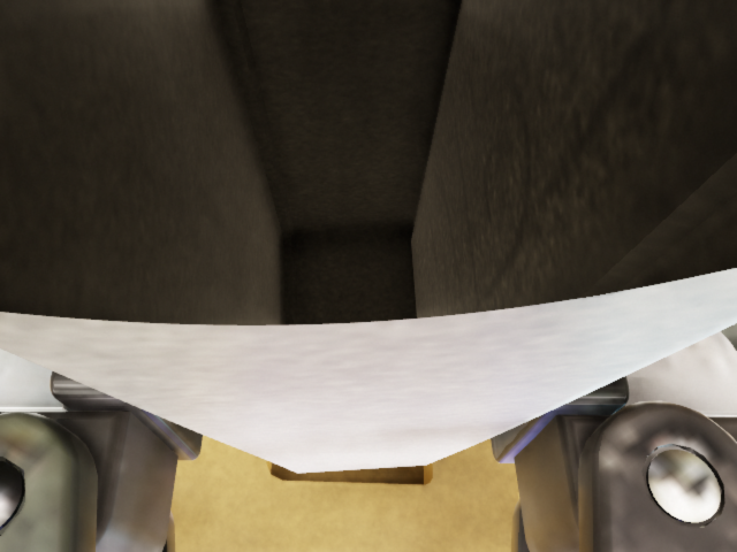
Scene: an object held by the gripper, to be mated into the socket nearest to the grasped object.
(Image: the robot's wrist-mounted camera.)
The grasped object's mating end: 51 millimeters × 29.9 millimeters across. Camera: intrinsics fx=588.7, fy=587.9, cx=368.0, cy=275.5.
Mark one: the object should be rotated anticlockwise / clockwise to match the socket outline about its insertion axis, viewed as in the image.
clockwise
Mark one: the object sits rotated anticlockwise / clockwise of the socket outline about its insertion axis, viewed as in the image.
anticlockwise
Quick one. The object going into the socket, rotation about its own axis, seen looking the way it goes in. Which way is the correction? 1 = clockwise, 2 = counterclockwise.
1
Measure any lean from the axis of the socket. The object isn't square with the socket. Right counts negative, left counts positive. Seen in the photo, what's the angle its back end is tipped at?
2°
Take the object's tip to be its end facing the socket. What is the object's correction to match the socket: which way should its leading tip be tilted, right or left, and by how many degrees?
Left, 2 degrees
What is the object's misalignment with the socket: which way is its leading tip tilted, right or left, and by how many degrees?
Right, 2 degrees
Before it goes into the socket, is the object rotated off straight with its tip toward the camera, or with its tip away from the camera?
It's rotated with its tip away from the camera.
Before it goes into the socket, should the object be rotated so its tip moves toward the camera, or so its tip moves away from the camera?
It should be rotated so its tip moves toward the camera.
